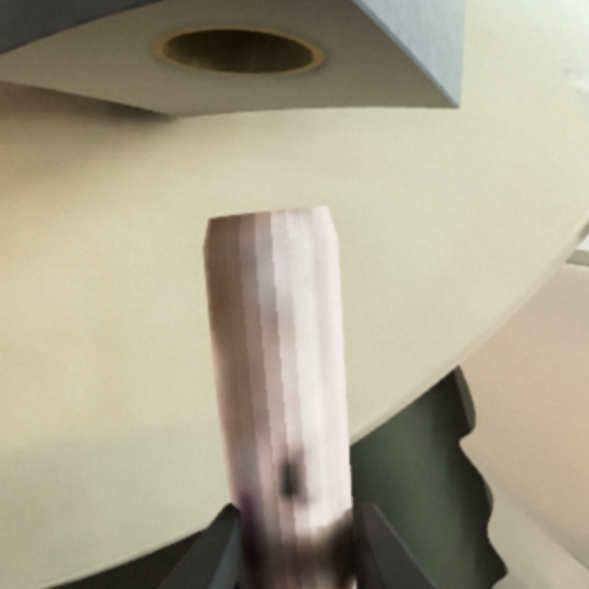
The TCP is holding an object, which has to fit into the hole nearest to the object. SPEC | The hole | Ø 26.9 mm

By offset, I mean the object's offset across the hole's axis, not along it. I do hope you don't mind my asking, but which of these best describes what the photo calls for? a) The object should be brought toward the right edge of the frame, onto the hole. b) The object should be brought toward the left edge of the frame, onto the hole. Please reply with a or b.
b
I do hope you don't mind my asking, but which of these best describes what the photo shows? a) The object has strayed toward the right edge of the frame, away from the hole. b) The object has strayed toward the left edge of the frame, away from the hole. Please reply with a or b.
a
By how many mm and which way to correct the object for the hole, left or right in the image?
7 mm left
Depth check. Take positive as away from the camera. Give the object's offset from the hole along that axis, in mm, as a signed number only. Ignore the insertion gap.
-2
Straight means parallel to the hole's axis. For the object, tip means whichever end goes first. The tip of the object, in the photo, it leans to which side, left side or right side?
left
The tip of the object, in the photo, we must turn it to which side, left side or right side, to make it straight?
right
